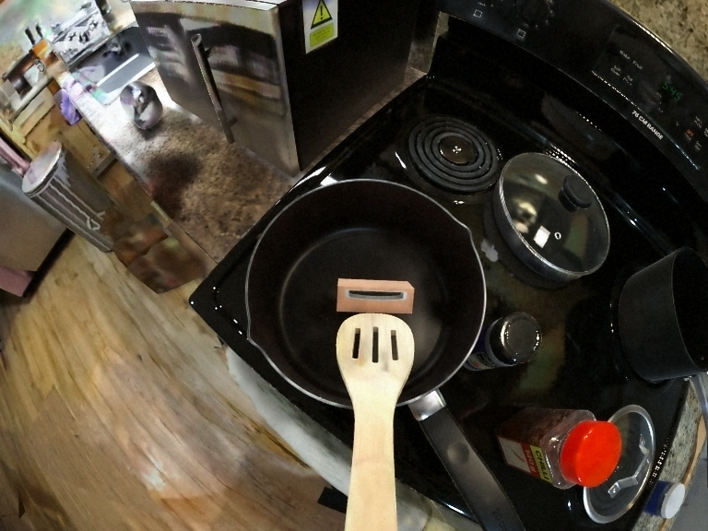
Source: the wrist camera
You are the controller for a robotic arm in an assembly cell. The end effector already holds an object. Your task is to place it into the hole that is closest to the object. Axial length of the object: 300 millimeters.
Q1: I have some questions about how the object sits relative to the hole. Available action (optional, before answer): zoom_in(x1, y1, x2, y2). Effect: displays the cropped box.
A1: zoom_in(250, 220, 490, 460)
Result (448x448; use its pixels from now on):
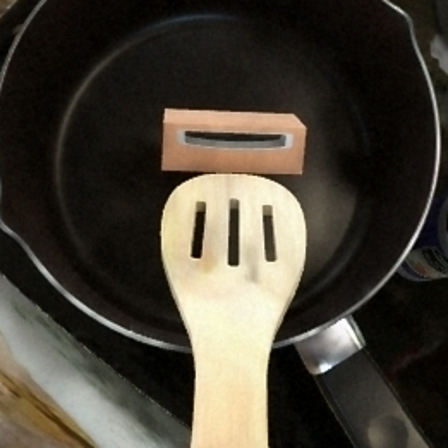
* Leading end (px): [234, 178]
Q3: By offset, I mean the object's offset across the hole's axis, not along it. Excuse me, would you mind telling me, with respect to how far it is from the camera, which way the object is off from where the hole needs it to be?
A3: Too far from the camera
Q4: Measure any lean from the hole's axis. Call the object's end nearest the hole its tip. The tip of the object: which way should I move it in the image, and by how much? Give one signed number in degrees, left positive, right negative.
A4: 9°
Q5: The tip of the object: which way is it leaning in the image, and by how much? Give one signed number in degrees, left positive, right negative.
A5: -9°
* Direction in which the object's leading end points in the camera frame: [0.07, -0.35, 0.93]
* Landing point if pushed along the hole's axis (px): [234, 177]
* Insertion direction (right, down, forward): [-0.03, -0.15, 0.99]
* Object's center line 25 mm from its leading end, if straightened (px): [240, 196]
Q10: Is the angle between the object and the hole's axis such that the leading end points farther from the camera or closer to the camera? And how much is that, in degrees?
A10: 9° closer
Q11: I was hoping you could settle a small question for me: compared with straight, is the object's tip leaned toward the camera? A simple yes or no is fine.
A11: Yes
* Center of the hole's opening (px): [235, 140]
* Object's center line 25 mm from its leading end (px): [234, 207]
